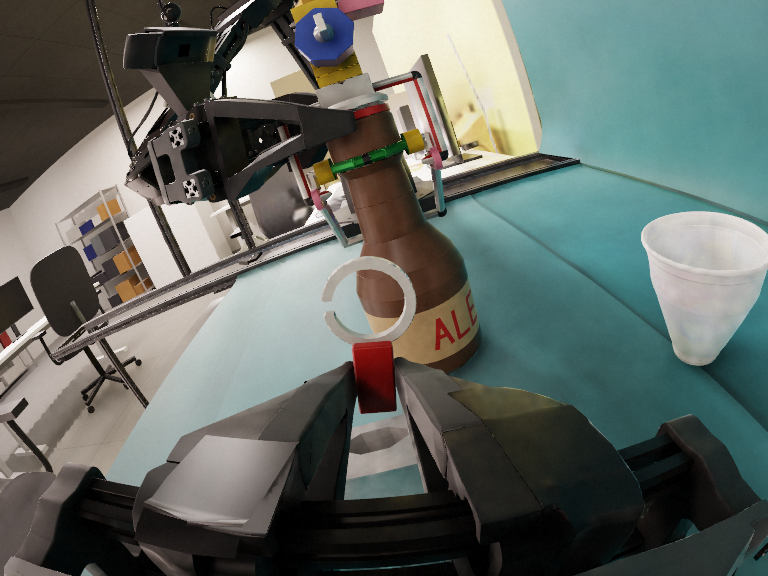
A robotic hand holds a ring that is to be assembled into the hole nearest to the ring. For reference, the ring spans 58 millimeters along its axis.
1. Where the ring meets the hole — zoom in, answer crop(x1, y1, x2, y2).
crop(210, 230, 510, 530)
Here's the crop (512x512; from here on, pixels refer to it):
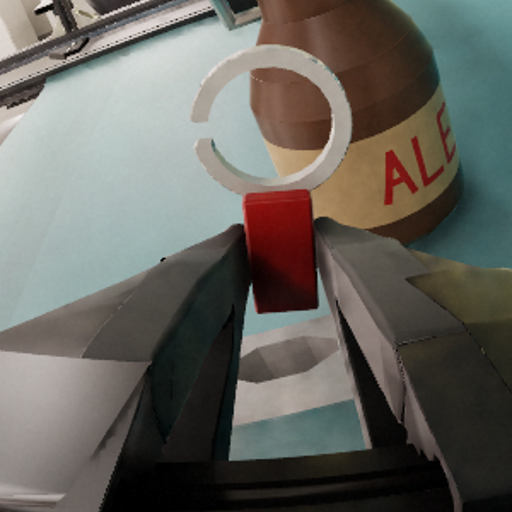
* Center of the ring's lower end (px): x=286, y=300
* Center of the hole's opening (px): x=281, y=359
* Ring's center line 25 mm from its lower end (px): x=277, y=202
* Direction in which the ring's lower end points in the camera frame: [0.07, 0.95, 0.31]
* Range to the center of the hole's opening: 15.7 cm
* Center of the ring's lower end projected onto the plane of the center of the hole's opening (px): x=312, y=351

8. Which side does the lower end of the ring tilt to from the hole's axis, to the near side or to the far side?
Near side

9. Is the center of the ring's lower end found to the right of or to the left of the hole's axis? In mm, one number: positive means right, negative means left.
8

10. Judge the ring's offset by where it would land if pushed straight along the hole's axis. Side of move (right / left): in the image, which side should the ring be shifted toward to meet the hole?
Left

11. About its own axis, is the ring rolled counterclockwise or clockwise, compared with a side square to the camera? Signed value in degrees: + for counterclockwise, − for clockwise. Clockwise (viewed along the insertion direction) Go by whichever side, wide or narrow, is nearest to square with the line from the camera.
-1

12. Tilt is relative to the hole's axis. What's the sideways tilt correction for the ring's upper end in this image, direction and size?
Left, 16°

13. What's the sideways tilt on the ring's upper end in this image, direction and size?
Right, 16°
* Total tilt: 16 degrees
